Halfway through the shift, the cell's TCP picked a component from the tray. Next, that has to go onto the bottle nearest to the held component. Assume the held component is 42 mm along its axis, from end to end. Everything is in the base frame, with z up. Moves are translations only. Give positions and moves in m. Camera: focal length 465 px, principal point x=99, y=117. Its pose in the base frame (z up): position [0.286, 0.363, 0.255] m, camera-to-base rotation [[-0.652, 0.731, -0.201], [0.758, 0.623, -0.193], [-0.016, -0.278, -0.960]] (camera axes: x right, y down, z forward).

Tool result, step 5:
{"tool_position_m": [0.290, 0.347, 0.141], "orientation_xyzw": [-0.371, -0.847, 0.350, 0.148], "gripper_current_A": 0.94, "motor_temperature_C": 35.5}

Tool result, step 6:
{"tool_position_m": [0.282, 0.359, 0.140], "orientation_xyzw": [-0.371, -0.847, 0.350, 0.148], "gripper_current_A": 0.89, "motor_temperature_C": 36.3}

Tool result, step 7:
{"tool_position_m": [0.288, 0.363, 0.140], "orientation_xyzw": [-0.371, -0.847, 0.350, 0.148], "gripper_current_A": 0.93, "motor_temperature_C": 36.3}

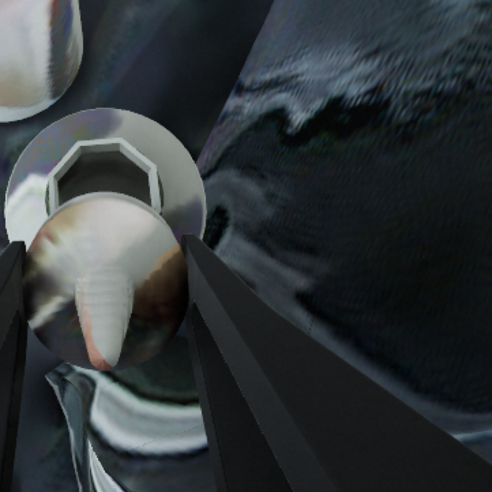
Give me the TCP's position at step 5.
[0.290, 0.347, 0.141]
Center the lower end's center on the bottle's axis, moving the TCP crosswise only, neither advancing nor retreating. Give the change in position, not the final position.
[-0.014, -0.012, 0.000]
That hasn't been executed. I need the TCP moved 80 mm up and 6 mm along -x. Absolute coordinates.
[0.282, 0.363, 0.220]
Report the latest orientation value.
[-0.371, -0.847, 0.350, 0.148]
